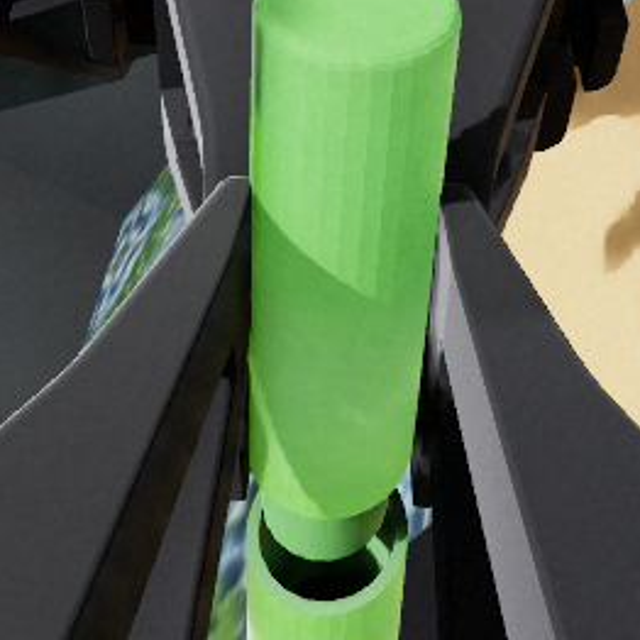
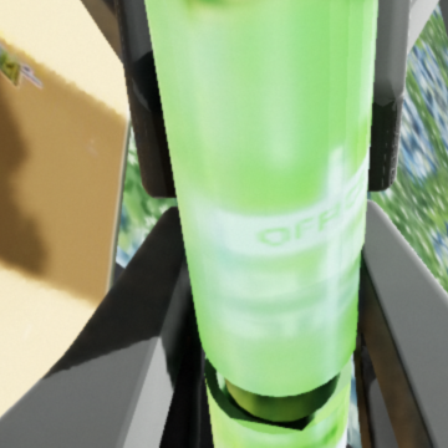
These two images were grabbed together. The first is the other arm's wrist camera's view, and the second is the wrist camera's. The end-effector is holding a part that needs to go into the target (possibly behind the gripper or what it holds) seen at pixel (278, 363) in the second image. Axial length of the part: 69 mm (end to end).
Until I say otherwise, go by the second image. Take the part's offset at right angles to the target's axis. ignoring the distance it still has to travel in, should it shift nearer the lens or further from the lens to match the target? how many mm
further from the lens, 1.8 mm

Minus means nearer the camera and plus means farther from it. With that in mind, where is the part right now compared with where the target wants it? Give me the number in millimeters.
-1.8 mm

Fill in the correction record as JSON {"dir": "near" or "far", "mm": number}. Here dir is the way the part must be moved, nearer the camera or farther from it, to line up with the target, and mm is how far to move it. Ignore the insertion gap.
{"dir": "far", "mm": 1.8}
